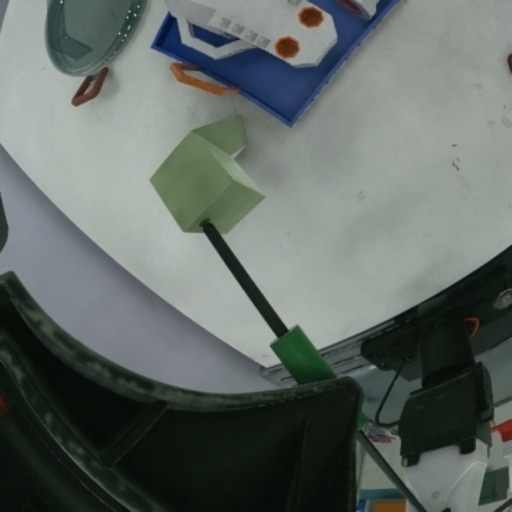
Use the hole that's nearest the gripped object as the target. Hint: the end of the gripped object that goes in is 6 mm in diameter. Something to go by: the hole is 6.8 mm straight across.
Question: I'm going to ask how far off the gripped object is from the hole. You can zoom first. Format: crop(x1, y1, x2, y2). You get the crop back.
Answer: crop(170, 180, 270, 280)
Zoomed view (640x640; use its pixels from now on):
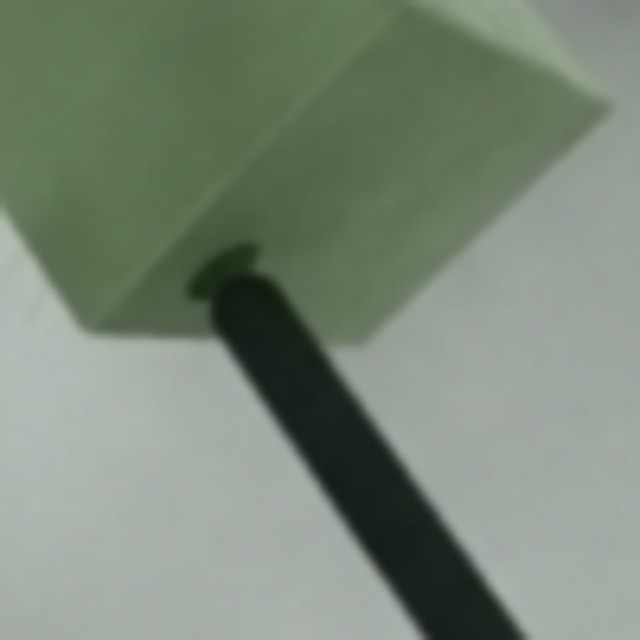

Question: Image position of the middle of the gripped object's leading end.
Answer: [228, 281]

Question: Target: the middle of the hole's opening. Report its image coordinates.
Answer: [223, 272]

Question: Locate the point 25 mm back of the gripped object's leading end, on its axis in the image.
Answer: [412, 549]

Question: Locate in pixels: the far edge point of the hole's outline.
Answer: [234, 286]

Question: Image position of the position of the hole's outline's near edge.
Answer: [213, 257]

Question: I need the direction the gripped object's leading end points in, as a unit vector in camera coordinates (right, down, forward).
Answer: [-0.58, -0.79, 0.23]

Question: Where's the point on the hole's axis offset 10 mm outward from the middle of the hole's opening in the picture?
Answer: [296, 371]

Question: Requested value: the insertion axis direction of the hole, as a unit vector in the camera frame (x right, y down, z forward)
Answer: [-0.60, -0.78, 0.18]

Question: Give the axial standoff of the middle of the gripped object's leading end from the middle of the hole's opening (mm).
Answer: 2.0 mm

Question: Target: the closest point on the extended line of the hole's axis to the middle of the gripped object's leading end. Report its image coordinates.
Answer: [237, 291]

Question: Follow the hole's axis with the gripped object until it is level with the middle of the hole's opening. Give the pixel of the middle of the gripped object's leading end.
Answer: [214, 261]

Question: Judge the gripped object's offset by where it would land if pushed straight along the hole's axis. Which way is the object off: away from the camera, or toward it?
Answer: toward

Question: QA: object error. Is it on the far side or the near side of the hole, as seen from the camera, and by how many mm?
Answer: Near side, 2.7 mm

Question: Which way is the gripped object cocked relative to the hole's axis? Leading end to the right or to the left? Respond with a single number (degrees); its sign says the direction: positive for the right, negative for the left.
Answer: 2

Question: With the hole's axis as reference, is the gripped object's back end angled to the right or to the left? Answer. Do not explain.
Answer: left

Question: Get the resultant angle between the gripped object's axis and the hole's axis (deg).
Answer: 3°
